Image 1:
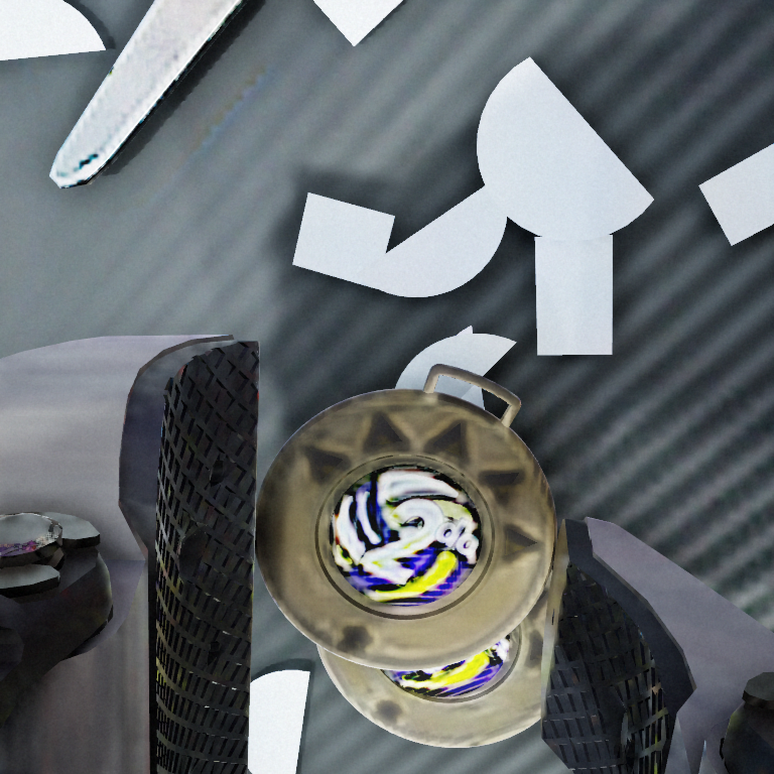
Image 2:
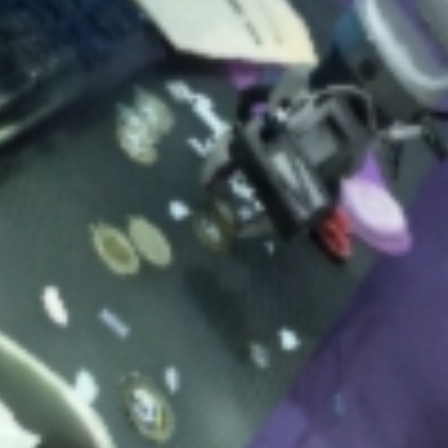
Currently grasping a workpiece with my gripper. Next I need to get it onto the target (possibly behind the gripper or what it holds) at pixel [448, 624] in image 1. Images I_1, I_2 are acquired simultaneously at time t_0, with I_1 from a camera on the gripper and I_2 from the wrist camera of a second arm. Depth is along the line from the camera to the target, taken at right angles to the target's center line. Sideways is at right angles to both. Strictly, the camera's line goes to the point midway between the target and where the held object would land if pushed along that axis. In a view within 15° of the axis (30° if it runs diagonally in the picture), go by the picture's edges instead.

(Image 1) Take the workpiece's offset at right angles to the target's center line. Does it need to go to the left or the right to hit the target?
right

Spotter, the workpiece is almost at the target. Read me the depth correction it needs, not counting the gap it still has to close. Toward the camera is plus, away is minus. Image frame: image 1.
-17.2 mm

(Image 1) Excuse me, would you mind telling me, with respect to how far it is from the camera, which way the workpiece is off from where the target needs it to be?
Too near the camera

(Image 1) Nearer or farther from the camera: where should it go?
farther

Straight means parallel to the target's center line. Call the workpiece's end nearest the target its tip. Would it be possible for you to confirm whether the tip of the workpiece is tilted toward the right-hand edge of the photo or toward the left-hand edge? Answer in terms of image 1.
It is tilted toward the left-hand edge.
